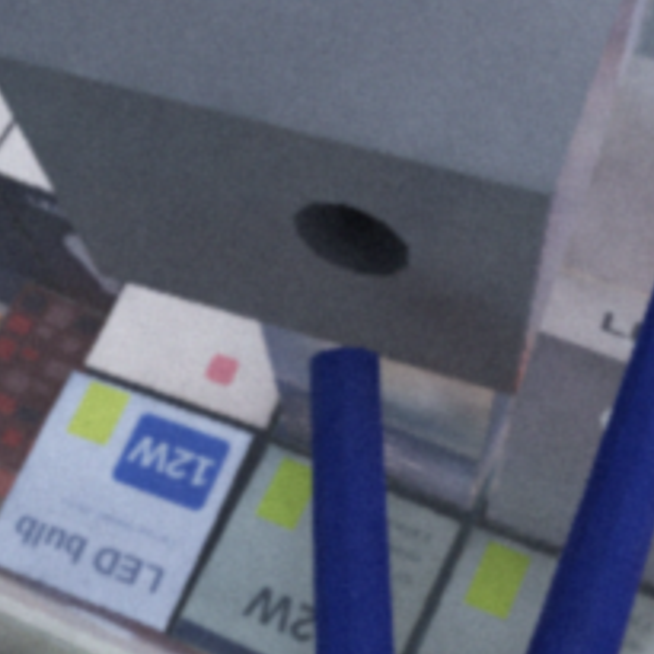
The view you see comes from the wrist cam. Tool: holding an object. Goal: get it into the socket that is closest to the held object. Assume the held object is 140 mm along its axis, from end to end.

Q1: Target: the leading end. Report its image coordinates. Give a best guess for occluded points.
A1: [344, 359]

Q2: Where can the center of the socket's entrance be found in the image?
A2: [351, 240]

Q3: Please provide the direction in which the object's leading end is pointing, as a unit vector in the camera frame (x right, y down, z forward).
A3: [-0.03, -0.98, 0.21]

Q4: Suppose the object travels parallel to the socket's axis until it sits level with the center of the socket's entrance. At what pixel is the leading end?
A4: [384, 259]

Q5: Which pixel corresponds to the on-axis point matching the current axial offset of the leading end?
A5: [309, 341]

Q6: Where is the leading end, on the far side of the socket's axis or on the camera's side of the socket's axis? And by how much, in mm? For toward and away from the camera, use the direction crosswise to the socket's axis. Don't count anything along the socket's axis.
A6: 1.0 mm to the far side

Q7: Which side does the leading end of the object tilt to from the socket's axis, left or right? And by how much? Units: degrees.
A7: 22° left

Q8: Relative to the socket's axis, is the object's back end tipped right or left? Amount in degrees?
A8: 22° right

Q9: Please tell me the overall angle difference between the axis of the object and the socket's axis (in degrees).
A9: 22
